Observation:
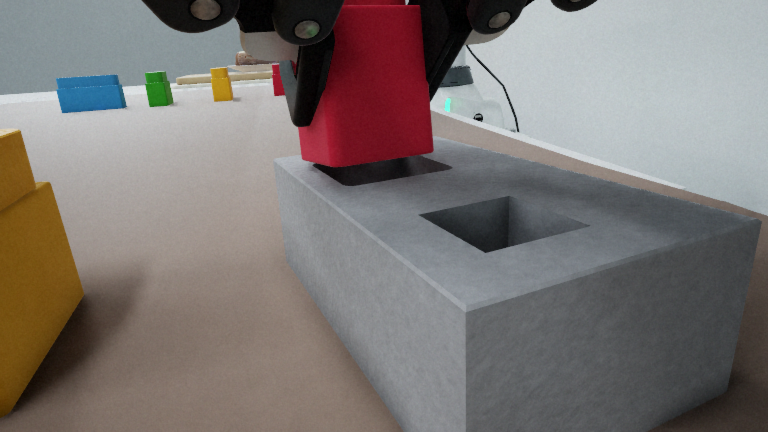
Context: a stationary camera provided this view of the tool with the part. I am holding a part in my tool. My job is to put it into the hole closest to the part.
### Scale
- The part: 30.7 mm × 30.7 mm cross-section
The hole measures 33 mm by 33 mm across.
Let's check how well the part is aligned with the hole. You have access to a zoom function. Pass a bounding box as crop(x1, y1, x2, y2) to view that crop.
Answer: crop(160, 0, 490, 330)
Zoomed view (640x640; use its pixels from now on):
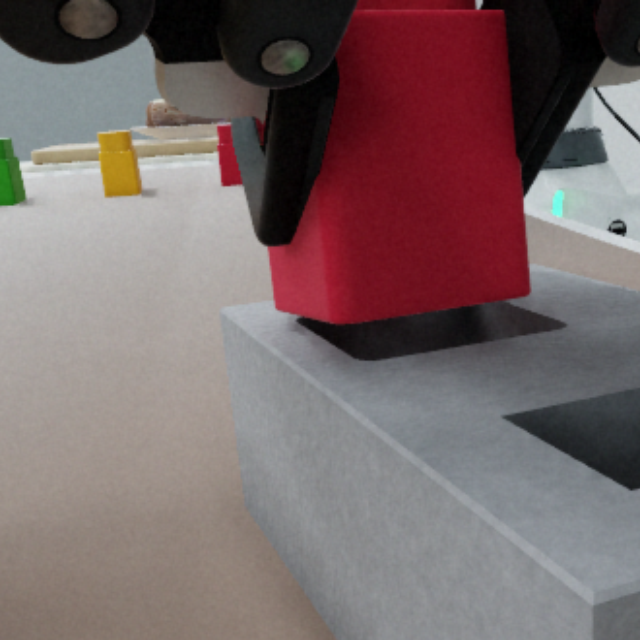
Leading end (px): (398, 303)
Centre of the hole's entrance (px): (425, 322)
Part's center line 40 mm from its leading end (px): (368, 19)
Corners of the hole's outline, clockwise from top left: (290, 318), (472, 291), (576, 326), (362, 363)
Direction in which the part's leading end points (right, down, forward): [0.09, 0.97, 0.23]
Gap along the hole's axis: 3.4 mm
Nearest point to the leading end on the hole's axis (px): (424, 300)
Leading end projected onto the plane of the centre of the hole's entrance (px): (399, 325)
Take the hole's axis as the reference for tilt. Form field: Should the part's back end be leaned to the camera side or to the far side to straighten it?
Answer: The back end should be leaned 5° to the camera side.
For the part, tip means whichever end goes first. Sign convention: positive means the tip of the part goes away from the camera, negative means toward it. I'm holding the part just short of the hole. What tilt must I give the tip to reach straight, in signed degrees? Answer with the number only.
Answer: 5
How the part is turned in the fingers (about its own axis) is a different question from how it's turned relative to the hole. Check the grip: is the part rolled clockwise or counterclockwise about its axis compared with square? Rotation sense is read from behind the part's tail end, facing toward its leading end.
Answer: Counterclockwise
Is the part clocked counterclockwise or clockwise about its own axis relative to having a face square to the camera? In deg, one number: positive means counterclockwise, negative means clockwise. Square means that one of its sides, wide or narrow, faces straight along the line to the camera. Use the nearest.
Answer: 23
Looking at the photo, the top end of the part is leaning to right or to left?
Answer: left
